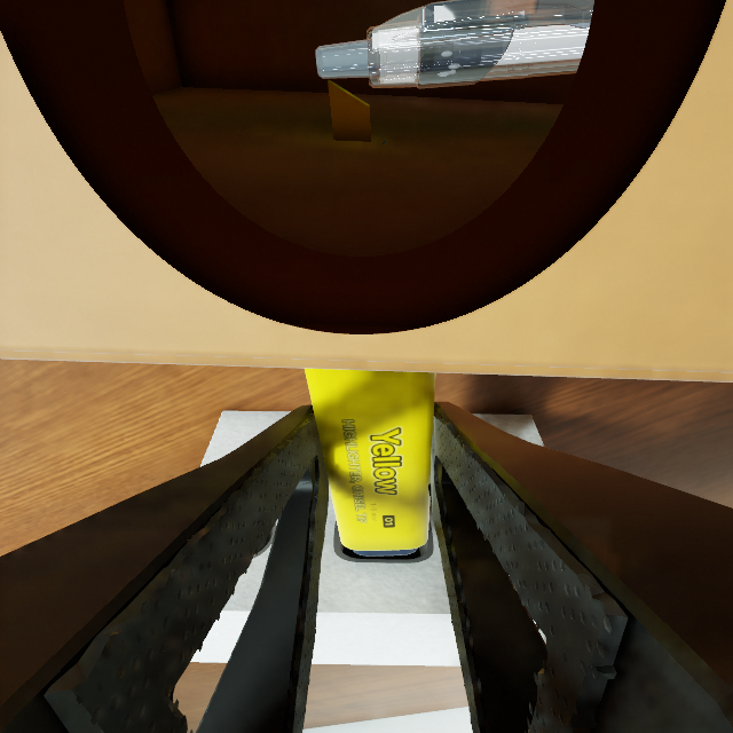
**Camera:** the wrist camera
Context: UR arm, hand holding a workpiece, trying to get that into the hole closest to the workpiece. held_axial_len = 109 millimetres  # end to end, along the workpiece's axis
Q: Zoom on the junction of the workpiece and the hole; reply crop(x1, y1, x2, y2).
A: crop(200, 320, 550, 670)
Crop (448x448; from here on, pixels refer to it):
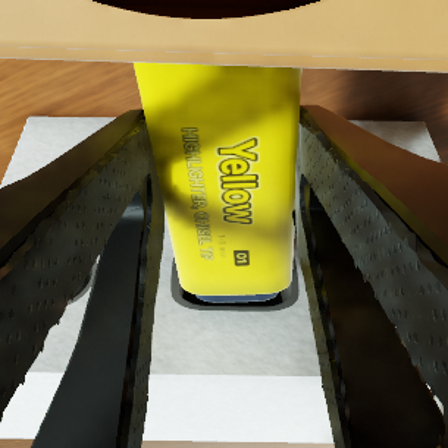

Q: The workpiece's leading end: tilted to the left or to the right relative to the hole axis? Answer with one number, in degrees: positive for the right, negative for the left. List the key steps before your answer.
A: Leading end at (236, 283)
50 mm back along its center line: (224, 127)
If it were straight, that would be at (247, 128)
The difference has a component of 23.2 px to the left
At about 6.1 px/mm, that's 23.2 / 6.1 = 3.8 mm
Its tail end leans asin(3.8 / 50) = 4° that way, so its leading end points to the right
Answer: 4

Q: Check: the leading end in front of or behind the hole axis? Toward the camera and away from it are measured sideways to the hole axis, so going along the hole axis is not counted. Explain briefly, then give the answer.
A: Leading end at (236, 283), hole at (234, 274)
Gap along the axis ≈ 1.7 mm
Pushed straight in, it lands at (236, 287)
Its miss has a component of 12.7 px toward the viewer
Scale that way ≈ 4.17 px/mm
Offset = 12.7 / 4.17 = 3.0 mm
Answer: in front

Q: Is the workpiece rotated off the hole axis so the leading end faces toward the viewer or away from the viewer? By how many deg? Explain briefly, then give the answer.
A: Leading end at (236, 283)
50 mm back along its center line: (224, 127)
If it were straight, that would be at (247, 128)
The difference has a component of 0.5 px away from the viewer
At about 4.41 px/mm, that's 0.5 / 4.41 = 0.1 mm
Its tail end leans asin(0.1 / 50) = 0° that way
Answer: 0 degrees

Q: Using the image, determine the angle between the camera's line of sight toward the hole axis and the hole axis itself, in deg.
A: 29

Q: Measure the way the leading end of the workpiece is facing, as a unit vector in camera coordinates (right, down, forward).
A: [0.07, 0.78, 0.62]
